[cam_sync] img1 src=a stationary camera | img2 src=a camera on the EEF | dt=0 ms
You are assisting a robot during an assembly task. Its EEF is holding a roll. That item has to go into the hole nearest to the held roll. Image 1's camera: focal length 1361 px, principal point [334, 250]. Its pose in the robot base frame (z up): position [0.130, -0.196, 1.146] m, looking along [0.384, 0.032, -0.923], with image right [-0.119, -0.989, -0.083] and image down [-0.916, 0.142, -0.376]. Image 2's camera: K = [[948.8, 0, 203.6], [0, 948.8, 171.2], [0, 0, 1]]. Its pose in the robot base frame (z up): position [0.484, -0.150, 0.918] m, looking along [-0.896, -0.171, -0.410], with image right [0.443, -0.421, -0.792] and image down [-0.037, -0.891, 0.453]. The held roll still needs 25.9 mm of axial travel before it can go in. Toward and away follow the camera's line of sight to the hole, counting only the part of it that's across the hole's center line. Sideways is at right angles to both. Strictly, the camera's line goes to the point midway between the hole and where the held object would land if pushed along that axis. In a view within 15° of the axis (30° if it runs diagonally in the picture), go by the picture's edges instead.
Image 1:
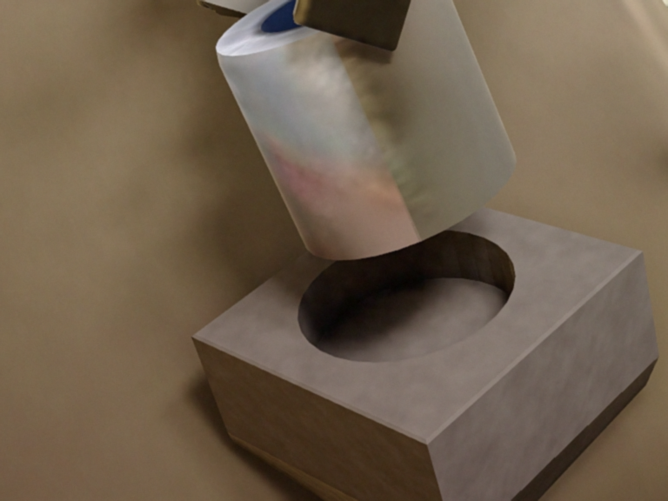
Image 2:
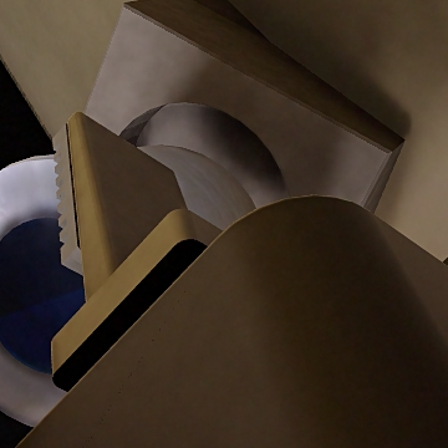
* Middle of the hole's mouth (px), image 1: [404, 292]
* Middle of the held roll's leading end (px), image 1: [408, 197]
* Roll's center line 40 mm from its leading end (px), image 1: [344, 52]
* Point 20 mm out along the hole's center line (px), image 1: [387, 227]
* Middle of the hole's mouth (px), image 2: [192, 205]
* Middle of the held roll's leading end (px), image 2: [162, 257]
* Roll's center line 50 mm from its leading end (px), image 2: [59, 293]
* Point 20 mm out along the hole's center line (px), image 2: [157, 227]
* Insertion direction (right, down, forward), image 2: [0.42, -0.24, 0.87]
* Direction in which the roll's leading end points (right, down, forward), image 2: [0.37, -0.06, 0.93]
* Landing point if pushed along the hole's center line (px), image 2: [206, 227]
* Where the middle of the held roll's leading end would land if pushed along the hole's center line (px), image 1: [430, 282]
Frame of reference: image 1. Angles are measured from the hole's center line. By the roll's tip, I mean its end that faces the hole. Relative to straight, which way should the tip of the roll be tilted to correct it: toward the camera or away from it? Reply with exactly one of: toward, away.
away
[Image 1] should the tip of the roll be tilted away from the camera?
yes
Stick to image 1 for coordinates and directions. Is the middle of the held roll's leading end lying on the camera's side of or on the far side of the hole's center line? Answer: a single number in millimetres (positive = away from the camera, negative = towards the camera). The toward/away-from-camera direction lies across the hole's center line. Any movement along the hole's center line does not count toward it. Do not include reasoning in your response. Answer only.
1
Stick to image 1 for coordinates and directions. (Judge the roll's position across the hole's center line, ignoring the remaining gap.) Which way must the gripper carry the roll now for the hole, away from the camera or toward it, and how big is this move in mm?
Toward the camera, 1 mm.
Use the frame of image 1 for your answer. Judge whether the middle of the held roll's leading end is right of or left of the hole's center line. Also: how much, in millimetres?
Right, 7 mm
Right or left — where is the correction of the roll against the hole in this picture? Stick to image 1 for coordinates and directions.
Left
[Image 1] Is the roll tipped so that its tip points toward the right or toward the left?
Its tip points toward the right.
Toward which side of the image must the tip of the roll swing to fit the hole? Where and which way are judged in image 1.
Left
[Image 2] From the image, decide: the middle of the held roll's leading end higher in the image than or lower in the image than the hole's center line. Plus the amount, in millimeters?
Lower, 7 mm
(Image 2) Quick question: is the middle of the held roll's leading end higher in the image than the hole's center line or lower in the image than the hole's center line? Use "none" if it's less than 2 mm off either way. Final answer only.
Lower
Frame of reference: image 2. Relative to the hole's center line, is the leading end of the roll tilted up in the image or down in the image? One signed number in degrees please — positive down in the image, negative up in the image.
7
